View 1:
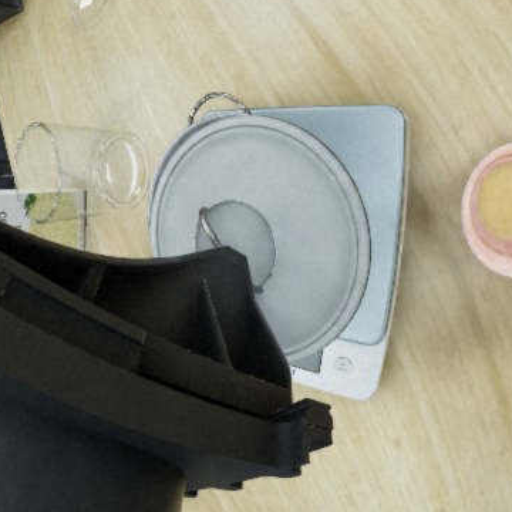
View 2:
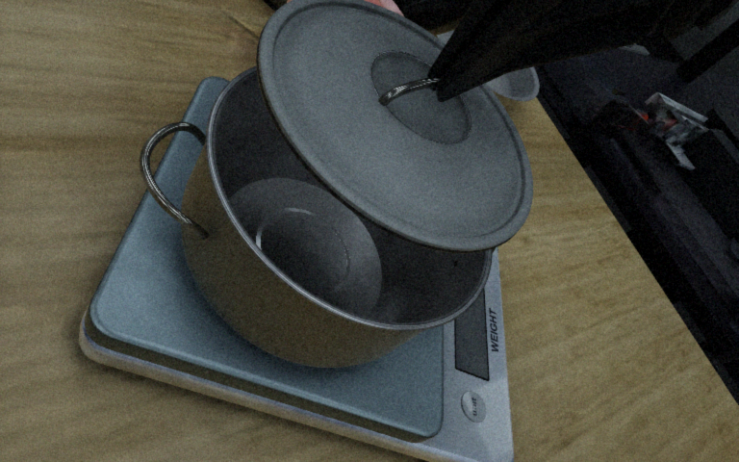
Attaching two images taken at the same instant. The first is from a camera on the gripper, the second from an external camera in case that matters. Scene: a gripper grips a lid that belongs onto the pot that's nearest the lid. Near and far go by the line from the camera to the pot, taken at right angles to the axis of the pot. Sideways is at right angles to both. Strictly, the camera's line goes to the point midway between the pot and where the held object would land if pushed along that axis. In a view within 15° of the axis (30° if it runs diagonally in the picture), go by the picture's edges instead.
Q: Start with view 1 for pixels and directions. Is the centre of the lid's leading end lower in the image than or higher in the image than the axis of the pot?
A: lower
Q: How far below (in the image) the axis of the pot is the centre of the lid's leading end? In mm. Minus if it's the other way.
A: 12.8
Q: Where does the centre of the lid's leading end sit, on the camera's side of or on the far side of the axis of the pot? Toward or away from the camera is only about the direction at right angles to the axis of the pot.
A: camera's side
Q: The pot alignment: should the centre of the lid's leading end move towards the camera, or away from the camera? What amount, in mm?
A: away, 20.2 mm
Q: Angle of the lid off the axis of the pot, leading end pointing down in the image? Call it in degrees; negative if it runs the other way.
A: 1
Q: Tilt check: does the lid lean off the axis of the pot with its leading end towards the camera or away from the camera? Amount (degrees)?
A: towards, 1 degree
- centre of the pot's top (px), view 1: (225, 224)
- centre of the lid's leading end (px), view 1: (245, 244)
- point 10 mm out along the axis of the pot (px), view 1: (214, 226)
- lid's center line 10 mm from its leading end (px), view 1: (234, 248)
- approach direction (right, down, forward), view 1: [0.62, -0.04, 0.79]
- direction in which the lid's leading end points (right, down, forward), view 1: [0.63, -0.04, 0.78]
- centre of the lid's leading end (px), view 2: (405, 117)
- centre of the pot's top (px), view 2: (367, 179)
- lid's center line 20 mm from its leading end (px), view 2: (436, 80)
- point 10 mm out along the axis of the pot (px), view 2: (381, 163)
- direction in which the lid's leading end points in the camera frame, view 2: [-0.50, 0.51, 0.70]
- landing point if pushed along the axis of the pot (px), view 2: (383, 143)
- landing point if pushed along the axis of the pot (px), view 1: (262, 239)
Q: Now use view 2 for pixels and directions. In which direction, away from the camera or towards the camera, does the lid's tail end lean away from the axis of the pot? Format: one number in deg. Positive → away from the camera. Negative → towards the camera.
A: -1
